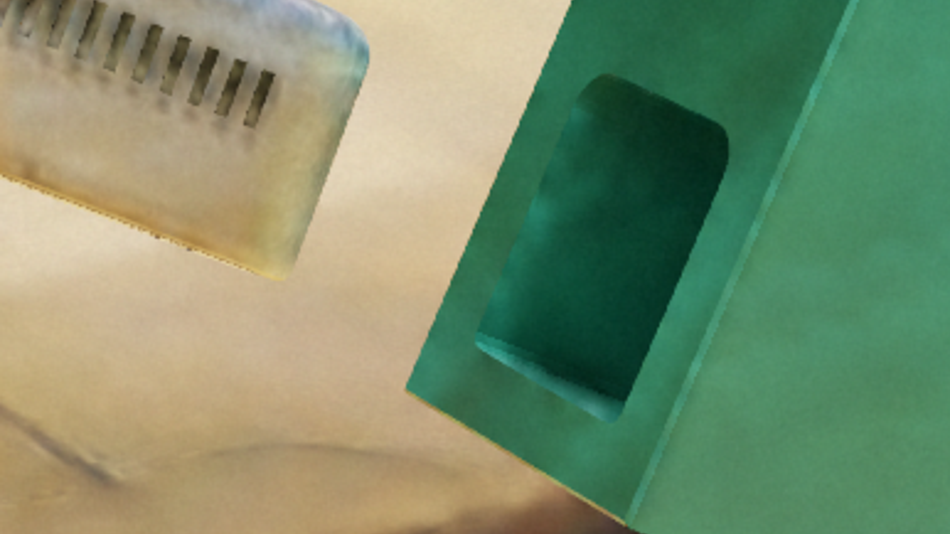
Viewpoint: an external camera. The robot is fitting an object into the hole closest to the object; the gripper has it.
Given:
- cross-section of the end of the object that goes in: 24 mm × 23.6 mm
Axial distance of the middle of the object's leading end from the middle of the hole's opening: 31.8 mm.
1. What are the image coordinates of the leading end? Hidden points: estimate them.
[315, 157]
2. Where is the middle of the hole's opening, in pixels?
[602, 242]
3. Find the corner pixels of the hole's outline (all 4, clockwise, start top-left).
[591, 63], [742, 133], [615, 428], [470, 344]
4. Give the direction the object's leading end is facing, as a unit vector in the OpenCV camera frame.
[0.74, 0.29, 0.61]
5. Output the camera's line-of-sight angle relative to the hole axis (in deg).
58°
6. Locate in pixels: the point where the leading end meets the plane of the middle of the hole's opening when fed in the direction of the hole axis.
[596, 269]
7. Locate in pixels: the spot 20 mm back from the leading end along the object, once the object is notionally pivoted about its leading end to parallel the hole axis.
[126, 82]
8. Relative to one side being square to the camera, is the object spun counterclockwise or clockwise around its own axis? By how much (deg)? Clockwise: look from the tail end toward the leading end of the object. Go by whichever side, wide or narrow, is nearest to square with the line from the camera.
counterclockwise, 3°
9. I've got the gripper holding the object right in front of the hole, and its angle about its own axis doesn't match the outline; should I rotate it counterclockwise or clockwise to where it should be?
Rotate it 6° clockwise.
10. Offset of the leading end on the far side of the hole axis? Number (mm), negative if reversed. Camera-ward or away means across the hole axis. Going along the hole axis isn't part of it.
-1
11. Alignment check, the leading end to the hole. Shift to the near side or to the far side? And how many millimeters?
far side, 1 mm
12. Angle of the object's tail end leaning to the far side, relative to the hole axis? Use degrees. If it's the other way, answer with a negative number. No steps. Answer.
-1
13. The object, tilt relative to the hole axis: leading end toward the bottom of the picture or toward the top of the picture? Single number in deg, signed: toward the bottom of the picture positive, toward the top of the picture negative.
0
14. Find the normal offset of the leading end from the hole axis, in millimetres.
3 mm
